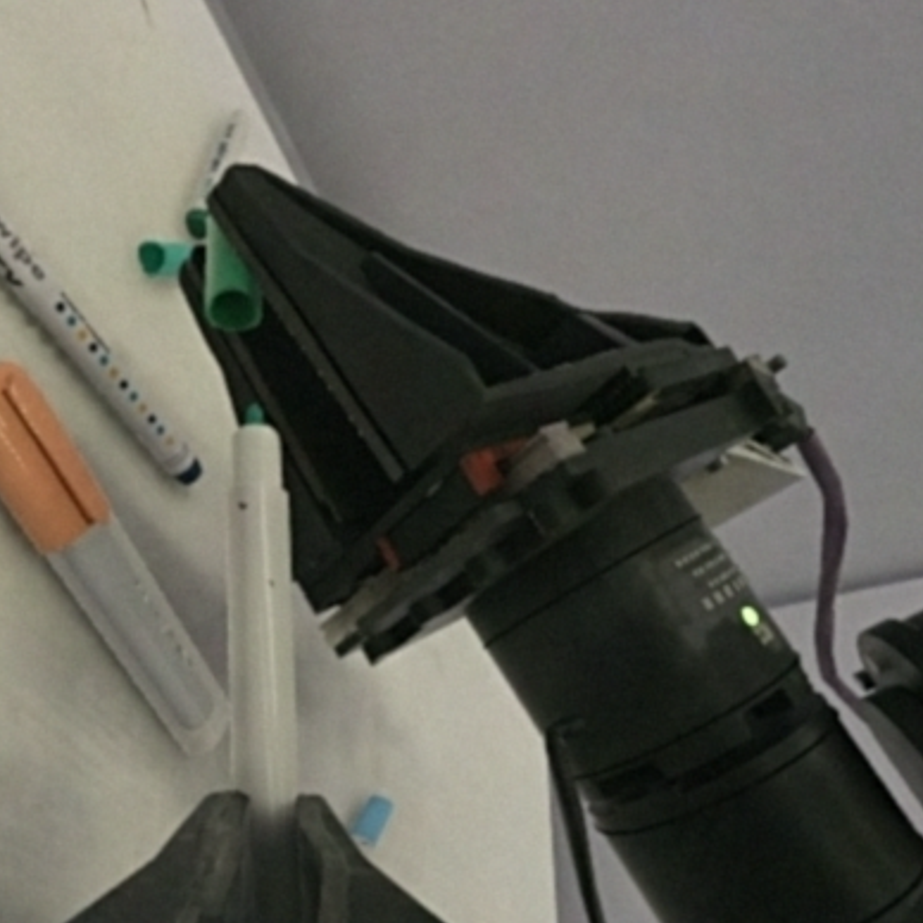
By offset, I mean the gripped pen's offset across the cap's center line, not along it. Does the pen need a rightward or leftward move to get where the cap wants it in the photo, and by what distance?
Leftward, 4.1 mm
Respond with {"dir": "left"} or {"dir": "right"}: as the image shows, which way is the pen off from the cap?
{"dir": "right"}
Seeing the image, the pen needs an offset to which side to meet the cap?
The left
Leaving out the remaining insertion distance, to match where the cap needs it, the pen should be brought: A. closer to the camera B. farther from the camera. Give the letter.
B
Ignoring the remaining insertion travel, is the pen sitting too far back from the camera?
No.
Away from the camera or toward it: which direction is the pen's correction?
Away from the camera.
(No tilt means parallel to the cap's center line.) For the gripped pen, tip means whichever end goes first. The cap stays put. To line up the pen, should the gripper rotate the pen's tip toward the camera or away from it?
Rotate the tip 16° away from the camera.
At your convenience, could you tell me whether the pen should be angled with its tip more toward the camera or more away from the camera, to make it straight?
Away
